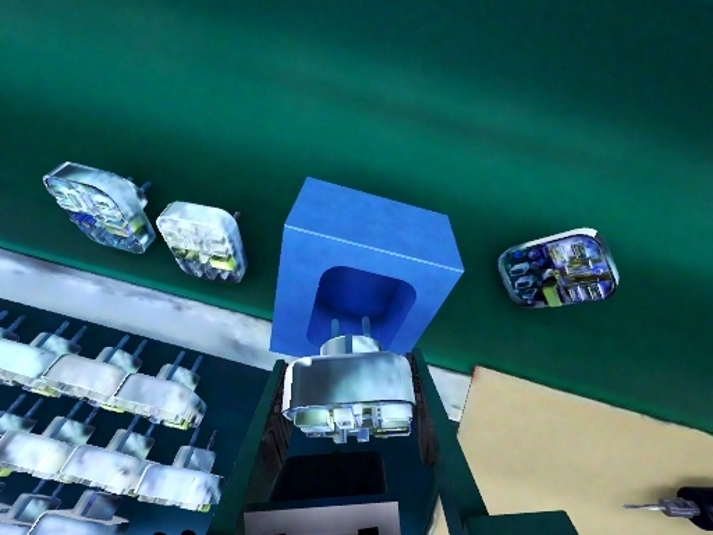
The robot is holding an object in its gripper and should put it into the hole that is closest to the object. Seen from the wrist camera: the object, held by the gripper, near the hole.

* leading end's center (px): [350, 318]
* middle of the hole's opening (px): [356, 318]
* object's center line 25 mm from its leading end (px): [351, 357]
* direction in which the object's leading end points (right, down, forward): [-0.05, -0.80, 0.60]
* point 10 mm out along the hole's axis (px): [355, 331]
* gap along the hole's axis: 4 mm
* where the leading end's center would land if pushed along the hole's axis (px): [350, 313]
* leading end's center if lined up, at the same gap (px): [356, 323]
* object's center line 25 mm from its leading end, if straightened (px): [346, 352]
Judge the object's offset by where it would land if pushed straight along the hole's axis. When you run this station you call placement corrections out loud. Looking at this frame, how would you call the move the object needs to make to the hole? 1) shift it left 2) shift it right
2
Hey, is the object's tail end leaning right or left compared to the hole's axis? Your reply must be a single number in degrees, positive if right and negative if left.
8
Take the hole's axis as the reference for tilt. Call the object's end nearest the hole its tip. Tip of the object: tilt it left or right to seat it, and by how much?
Right by 8°
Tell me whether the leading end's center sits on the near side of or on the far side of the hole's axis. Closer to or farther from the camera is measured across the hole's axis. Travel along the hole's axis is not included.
near side
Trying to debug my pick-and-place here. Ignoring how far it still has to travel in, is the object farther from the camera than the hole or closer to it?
Closer
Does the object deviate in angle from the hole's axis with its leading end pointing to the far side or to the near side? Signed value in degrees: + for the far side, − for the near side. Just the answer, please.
-12
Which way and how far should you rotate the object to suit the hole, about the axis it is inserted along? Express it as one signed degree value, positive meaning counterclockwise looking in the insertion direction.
-19°
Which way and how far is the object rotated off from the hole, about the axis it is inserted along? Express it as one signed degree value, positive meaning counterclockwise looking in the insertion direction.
+19°
